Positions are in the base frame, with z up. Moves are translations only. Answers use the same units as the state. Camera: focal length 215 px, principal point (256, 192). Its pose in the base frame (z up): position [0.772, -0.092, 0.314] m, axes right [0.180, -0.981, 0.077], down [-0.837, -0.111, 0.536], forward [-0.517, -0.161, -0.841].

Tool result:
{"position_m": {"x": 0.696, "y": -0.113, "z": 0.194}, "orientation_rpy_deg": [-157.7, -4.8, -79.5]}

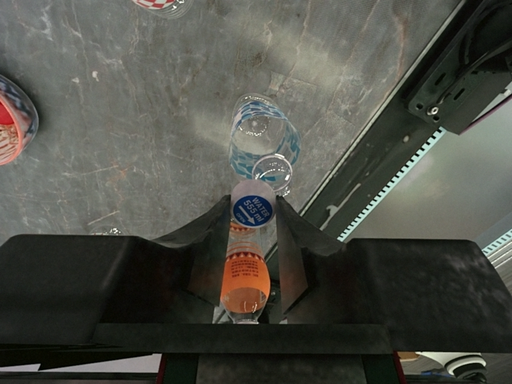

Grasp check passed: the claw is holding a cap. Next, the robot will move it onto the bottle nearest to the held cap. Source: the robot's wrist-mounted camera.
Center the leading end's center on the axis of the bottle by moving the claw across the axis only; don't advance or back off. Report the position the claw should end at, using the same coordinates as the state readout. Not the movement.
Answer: {"x": 0.708, "y": -0.126, "z": 0.194}
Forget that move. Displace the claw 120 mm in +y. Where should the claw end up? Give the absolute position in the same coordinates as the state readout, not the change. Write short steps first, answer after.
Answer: Now at {"x": 0.696, "y": -0.113, "z": 0.194}
Move by {"x": 0.000, "y": 0.120, "z": 0.000}
x: 0.696 + 0.000 = 0.696
y: -0.113 + 0.120 = 0.007
z: 0.194 + 0.000 = 0.194
Answer: {"x": 0.696, "y": 0.007, "z": 0.194}
